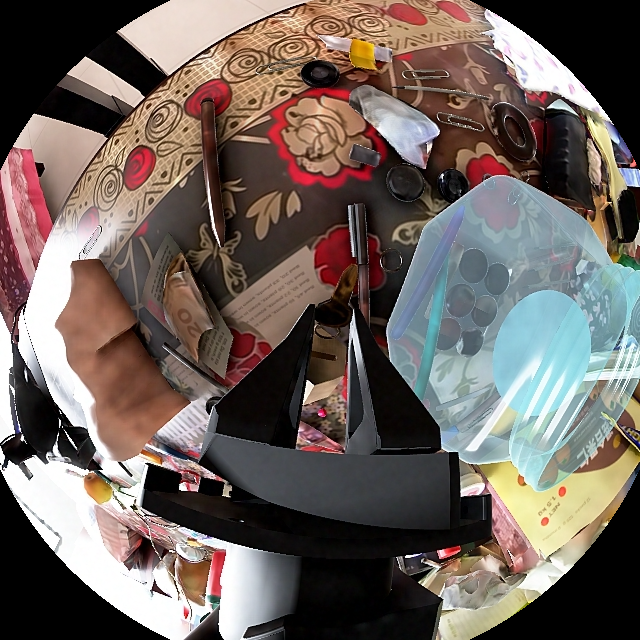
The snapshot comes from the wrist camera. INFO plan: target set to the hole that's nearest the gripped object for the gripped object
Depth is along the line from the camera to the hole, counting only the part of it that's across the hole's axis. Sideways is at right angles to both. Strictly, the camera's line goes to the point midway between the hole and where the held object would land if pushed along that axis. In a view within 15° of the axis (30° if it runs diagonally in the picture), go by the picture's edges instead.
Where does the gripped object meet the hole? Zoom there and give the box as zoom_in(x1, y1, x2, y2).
zoom_in(260, 230, 420, 390)
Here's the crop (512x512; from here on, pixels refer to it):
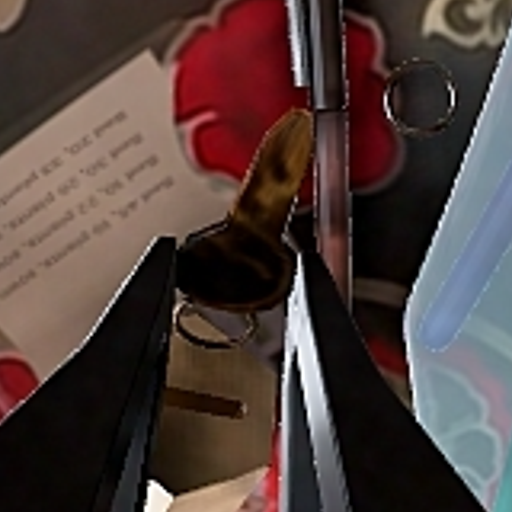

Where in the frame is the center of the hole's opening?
(185, 399)

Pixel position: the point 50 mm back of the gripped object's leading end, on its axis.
(290, 141)

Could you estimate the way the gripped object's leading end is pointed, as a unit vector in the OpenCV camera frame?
[-0.22, 0.60, 0.77]

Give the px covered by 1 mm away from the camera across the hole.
4.9

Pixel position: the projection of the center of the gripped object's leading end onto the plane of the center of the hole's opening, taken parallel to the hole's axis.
(203, 347)

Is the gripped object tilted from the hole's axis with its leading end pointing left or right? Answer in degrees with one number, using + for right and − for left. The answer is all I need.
0.8

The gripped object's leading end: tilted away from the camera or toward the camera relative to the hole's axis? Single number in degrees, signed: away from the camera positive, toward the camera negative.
-1.1

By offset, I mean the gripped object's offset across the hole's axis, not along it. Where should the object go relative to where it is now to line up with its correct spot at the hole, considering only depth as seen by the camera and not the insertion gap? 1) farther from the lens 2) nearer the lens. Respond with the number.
2

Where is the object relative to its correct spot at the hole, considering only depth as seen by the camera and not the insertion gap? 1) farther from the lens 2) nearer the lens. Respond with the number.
1

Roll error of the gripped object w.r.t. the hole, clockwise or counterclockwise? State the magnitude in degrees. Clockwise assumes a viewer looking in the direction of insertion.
clockwise, 0.5°

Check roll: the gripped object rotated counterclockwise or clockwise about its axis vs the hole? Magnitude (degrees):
clockwise, 0.5°
